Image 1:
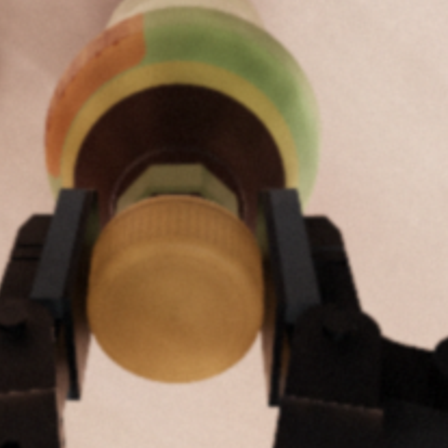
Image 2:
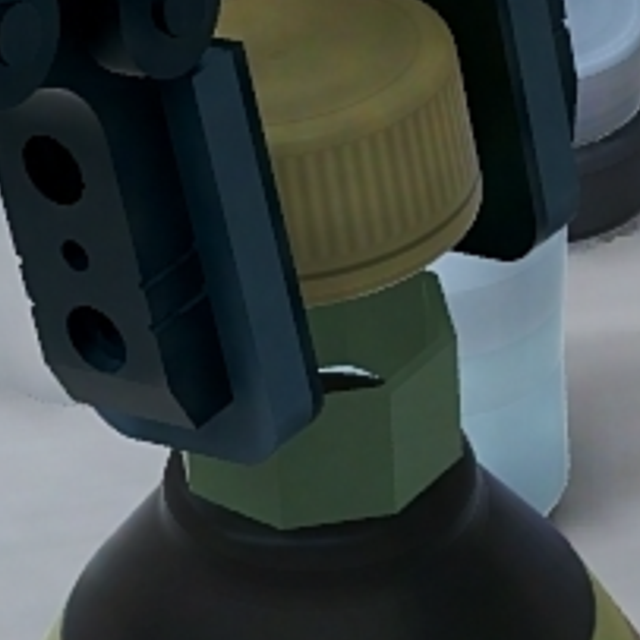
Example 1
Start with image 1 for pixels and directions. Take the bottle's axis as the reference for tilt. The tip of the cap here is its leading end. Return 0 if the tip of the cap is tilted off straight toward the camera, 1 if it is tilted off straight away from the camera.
0

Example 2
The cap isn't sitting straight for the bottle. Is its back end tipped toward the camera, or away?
Away

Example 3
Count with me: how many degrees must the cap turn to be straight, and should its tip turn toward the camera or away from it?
6 degrees, away from the camera.
